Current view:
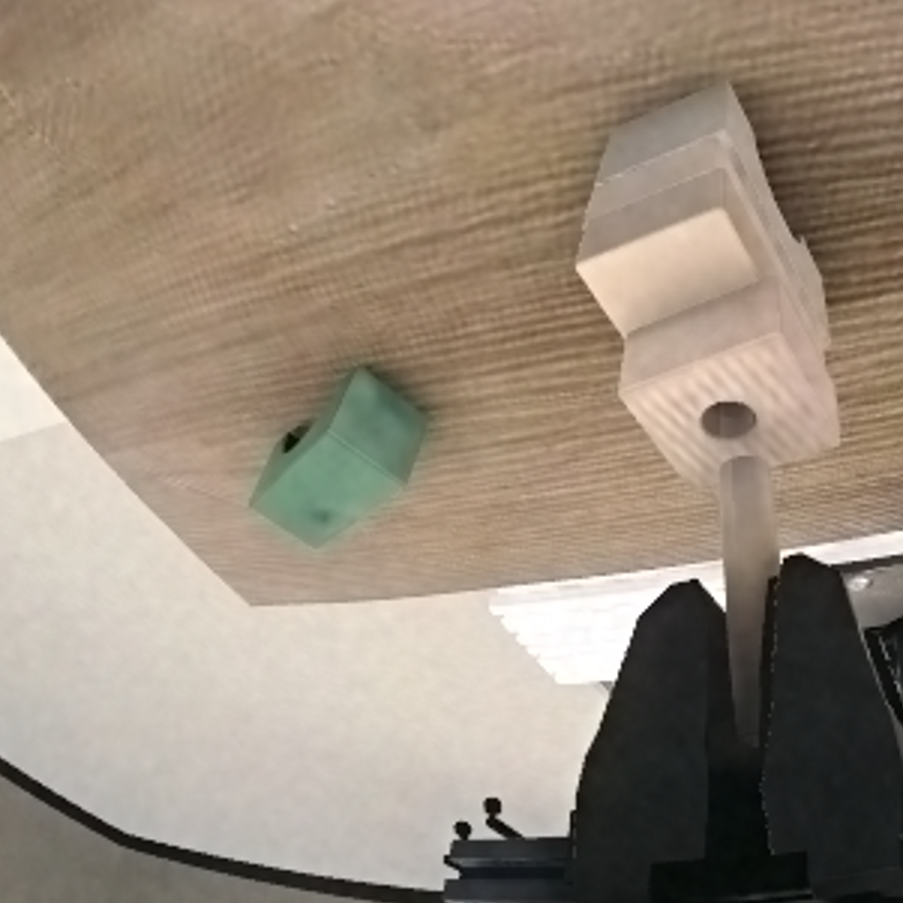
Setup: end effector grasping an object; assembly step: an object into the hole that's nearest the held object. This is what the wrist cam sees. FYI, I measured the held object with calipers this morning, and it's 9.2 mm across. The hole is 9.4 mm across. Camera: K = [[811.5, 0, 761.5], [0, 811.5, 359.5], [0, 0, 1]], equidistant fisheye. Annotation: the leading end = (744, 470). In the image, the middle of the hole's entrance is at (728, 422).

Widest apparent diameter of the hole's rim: 55 px
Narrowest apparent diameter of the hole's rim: 39 px
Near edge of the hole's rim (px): (728, 402)
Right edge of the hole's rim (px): (756, 422)
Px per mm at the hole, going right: 5.8
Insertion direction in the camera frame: [-0.03, -0.66, 0.75]

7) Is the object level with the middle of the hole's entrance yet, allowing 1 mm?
No
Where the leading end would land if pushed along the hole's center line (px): (743, 444)
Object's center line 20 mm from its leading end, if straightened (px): (746, 565)

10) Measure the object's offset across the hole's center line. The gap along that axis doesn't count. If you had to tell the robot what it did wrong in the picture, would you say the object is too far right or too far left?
I'd say it's too far right.

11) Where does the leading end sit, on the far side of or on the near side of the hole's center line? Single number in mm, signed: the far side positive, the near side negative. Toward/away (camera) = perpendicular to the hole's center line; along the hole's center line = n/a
5

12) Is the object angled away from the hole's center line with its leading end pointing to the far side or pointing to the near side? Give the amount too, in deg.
6.6° to the near side

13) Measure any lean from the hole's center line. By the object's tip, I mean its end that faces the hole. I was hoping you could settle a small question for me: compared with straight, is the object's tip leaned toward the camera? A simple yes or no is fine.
Yes

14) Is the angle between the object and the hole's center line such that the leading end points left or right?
Left

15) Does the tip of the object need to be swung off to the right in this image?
Yes.
